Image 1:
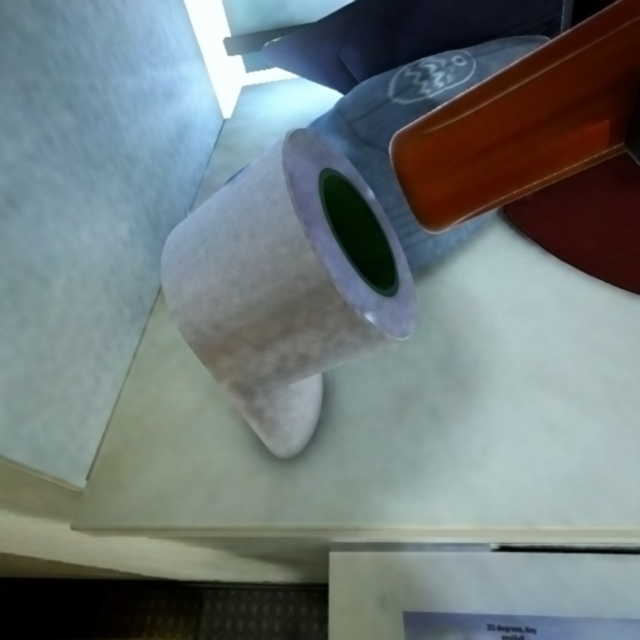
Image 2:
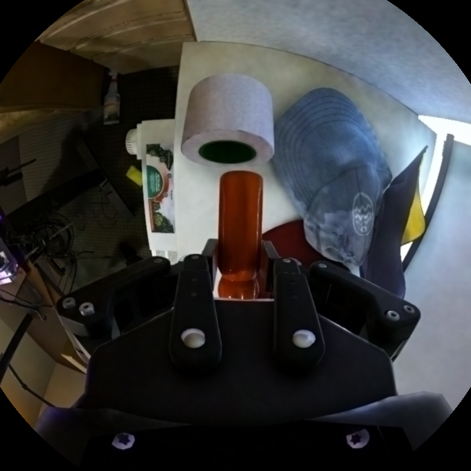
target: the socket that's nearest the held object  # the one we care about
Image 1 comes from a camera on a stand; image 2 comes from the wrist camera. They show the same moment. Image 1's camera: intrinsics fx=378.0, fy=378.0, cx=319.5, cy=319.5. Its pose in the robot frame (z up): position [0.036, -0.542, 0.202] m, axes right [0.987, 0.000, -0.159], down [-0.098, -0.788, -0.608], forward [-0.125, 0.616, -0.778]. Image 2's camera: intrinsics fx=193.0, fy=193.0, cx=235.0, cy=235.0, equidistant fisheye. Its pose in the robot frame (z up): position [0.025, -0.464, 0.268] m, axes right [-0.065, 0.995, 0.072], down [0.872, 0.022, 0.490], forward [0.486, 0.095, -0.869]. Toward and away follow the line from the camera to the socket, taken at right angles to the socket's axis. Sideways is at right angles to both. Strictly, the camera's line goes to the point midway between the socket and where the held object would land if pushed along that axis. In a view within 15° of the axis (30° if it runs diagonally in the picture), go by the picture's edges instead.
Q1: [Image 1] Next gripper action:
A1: Tilt the held object's rear end 4 degrees up in the image and 4 degrees towards the camera, pivoting on its leading end. Move the held object 0.38 cm down in the image and 1.03 cm towards the camera. Then slide it straight in.
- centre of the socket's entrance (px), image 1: [362, 232]
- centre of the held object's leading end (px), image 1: [406, 190]
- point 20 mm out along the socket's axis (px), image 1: [429, 193]
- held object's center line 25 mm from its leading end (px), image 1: [499, 142]
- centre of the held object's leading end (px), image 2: [241, 174]
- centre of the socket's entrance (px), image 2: [227, 153]
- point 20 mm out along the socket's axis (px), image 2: [225, 180]
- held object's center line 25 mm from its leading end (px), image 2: [240, 210]
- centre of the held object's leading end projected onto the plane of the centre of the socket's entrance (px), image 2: [242, 156]
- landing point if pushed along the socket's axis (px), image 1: [365, 215]
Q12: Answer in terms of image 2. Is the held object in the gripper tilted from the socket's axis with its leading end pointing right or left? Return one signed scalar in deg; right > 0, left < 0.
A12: -1
